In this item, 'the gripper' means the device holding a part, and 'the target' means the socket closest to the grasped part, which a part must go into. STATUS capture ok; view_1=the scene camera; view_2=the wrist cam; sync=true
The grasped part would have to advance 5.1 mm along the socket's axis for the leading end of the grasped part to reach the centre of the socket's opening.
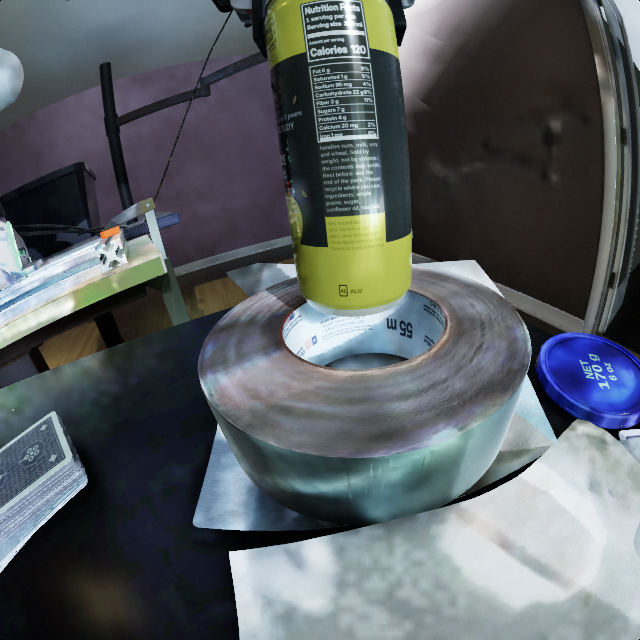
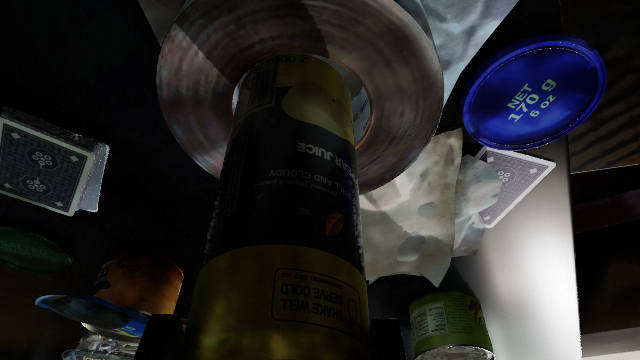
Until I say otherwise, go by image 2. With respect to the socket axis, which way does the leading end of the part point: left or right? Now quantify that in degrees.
left, 1.7°

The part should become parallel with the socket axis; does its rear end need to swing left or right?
left

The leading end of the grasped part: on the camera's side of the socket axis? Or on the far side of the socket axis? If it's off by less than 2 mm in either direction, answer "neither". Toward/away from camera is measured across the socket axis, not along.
camera's side
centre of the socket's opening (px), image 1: (362, 318)
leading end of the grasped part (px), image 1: (355, 294)
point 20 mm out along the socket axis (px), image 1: (359, 278)
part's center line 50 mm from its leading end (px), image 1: (348, 194)
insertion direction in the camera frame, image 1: [0.13, 0.87, 0.47]
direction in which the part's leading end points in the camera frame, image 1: [0.11, 0.87, 0.48]
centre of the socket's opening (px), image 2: (301, 114)
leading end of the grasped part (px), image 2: (296, 94)
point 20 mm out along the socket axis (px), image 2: (298, 139)
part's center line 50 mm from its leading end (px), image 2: (291, 164)
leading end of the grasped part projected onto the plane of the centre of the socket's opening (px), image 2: (296, 89)
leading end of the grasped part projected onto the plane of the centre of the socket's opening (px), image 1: (356, 303)

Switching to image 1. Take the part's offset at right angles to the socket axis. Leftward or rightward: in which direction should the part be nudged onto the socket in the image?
Rightward

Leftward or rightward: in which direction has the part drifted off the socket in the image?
Leftward
